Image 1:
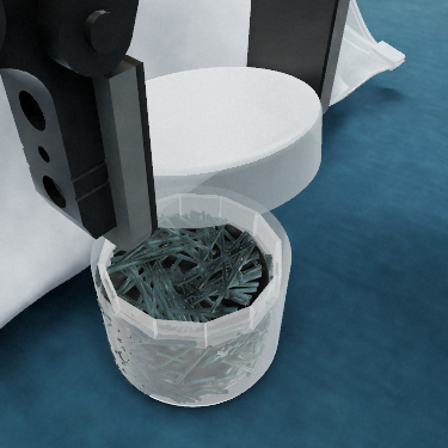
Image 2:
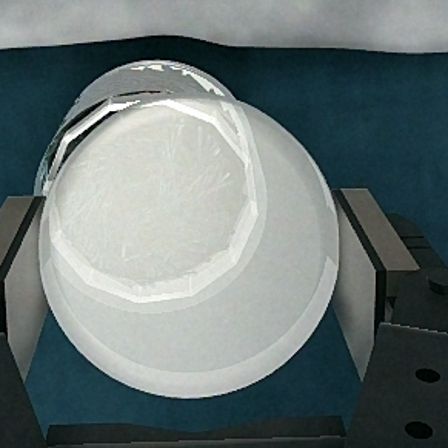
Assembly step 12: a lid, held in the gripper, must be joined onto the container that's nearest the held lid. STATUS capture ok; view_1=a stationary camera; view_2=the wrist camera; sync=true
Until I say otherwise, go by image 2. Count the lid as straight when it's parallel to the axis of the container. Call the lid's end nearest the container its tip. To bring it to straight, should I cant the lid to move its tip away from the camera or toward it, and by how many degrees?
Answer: Tip toward the camera, 10°
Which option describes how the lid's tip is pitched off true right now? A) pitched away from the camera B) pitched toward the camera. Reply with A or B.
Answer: A
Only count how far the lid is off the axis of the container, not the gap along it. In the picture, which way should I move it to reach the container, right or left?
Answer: left
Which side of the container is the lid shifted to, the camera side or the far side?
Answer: The camera side, 3.5 mm.
